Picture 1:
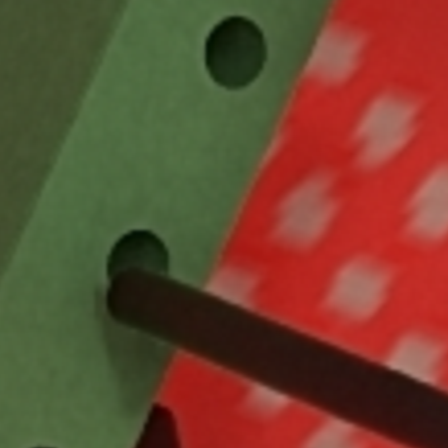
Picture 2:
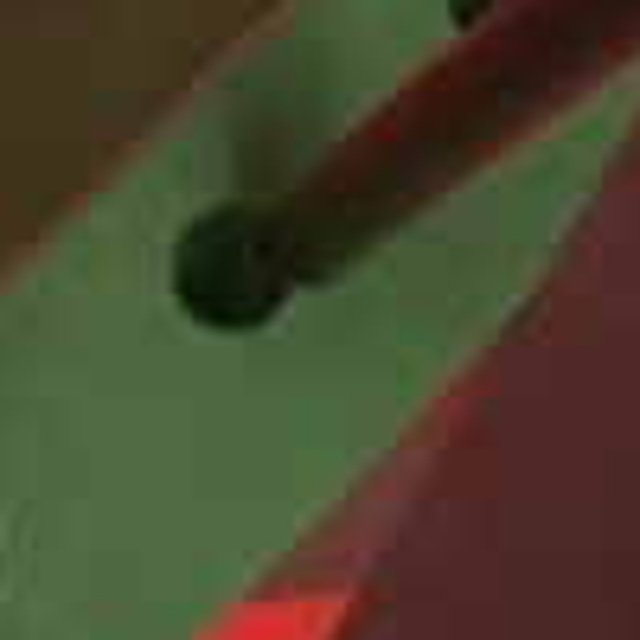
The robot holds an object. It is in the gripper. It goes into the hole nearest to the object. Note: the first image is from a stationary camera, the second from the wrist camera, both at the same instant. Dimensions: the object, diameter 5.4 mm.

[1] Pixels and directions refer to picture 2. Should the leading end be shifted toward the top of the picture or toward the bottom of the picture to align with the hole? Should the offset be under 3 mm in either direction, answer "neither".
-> neither
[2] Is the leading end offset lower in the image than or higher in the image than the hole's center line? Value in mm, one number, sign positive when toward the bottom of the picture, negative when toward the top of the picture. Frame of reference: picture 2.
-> -1.3
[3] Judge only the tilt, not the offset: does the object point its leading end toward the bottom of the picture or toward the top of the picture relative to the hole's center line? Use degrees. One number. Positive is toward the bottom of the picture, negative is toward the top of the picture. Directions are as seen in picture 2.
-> 6
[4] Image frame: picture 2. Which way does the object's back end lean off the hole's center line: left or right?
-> right
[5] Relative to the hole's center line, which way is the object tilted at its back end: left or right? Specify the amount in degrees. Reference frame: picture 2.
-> 2 degrees right
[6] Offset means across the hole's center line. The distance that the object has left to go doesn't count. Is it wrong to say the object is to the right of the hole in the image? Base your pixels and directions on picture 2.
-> No
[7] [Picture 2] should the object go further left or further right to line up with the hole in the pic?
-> further left
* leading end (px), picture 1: (131, 295)
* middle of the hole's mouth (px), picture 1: (138, 266)
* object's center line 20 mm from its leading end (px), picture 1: (259, 349)
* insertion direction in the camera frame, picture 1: [-0.51, -0.08, 0.86]
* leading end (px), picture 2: (304, 237)
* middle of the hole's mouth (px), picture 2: (233, 267)
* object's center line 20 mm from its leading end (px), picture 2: (431, 138)
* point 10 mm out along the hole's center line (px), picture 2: (280, 243)
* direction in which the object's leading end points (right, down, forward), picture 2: [-0.38, 0.36, 0.85]
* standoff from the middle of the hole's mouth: 2.8 mm
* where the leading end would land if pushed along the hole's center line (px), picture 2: (290, 244)
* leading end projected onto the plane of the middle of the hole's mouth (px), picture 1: (113, 291)
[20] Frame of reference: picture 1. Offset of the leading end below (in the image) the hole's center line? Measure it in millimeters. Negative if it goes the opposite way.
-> 2.5
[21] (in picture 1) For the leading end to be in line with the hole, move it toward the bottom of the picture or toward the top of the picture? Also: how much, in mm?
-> 2.5 mm up
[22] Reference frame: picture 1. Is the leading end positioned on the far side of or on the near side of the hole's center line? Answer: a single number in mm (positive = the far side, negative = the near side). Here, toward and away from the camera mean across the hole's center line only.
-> -1.9
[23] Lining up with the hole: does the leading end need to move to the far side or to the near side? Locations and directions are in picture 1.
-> far side
